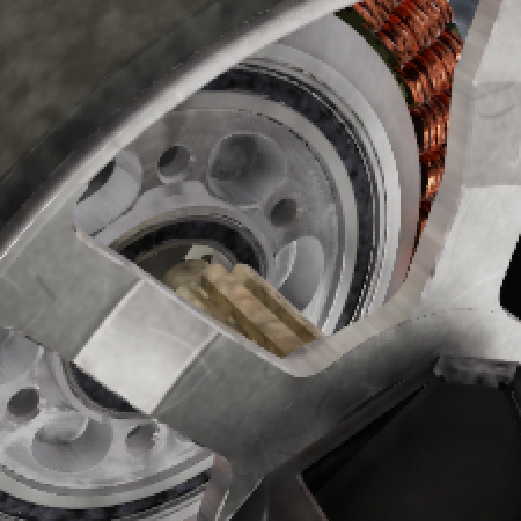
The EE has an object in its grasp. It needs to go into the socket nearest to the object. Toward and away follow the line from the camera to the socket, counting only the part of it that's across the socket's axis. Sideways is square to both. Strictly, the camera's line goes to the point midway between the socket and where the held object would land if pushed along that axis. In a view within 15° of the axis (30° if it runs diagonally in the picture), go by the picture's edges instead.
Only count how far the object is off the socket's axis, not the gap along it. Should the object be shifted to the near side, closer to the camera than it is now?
No
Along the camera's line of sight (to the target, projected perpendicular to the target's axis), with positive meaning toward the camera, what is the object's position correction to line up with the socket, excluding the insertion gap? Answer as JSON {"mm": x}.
{"mm": -3}
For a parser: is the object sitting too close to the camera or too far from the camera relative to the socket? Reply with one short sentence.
It is too close to the camera.
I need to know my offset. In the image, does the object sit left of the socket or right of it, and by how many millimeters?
Right of it, 3 mm
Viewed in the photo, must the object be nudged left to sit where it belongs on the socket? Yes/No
Yes
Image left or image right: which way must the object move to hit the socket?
Image left
